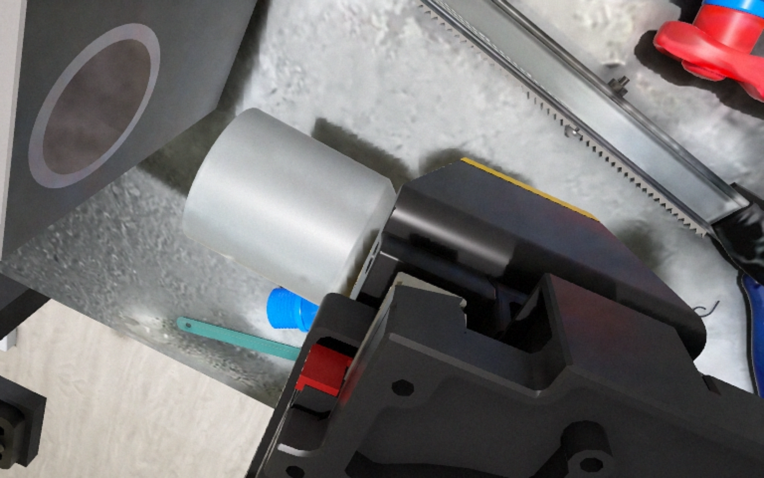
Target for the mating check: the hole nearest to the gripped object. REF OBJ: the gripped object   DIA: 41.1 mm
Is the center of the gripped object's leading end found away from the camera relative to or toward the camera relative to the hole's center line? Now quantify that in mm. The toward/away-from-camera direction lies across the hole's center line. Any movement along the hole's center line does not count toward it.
away, 2.0 mm
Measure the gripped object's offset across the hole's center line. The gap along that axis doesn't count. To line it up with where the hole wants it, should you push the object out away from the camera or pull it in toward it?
Pull in
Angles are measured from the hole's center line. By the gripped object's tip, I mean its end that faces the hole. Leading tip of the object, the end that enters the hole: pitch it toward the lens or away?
Toward the lens
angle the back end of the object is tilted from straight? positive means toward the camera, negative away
+5°
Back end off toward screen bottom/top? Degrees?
Toward screen top, 4°
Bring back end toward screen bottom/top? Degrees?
Toward screen bottom, 4°
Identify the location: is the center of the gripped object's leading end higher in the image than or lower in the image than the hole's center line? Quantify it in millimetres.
higher, 2.8 mm
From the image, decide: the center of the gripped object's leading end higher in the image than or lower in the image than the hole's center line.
higher
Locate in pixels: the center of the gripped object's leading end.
[223, 173]
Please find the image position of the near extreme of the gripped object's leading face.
[202, 159]
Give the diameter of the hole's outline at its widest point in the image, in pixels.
157 px
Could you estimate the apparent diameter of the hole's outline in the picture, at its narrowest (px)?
73 px
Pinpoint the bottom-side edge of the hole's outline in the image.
[58, 174]
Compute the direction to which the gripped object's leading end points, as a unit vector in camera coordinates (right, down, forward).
[-0.88, -0.47, -0.04]
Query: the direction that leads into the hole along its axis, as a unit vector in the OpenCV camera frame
[-0.84, -0.53, -0.12]
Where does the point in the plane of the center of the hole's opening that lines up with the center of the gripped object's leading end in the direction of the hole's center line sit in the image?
[110, 102]
